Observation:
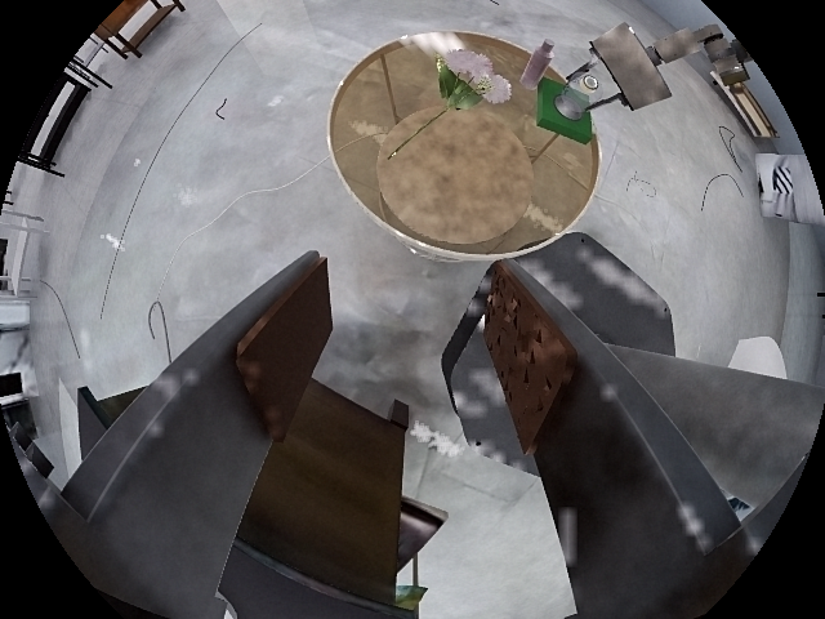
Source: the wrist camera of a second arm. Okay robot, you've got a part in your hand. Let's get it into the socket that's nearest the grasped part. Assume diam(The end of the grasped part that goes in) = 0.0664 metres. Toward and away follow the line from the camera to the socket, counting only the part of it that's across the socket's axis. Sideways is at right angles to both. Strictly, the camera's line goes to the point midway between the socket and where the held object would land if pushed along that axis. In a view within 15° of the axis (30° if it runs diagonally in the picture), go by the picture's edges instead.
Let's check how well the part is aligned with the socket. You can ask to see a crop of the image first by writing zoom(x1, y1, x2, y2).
zoom(520, 40, 650, 170)
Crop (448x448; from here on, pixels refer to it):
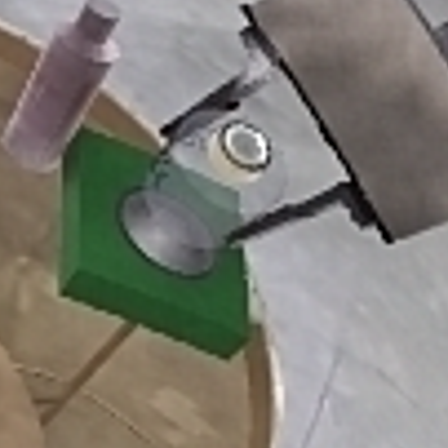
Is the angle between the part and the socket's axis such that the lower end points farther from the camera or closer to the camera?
farther
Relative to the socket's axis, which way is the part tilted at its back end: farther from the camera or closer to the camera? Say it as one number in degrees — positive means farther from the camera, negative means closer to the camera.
-22
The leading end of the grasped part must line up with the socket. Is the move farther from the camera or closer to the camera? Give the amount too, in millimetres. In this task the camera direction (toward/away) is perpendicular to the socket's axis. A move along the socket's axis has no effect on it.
Hard to tell from this view: probably between 6.0 mm closer and 15.0 mm farther. A closer look or another angle would help.
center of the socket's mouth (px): [169, 231]
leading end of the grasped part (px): [193, 201]
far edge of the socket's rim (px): [187, 208]
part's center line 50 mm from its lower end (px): [219, 173]
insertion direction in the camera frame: [0.00, -0.01, 1.00]
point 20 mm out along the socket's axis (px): [182, 214]
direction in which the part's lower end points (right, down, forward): [0.20, -0.34, 0.92]
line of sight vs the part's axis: 29°
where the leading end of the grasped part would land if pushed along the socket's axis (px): [168, 232]
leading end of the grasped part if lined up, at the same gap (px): [193, 201]
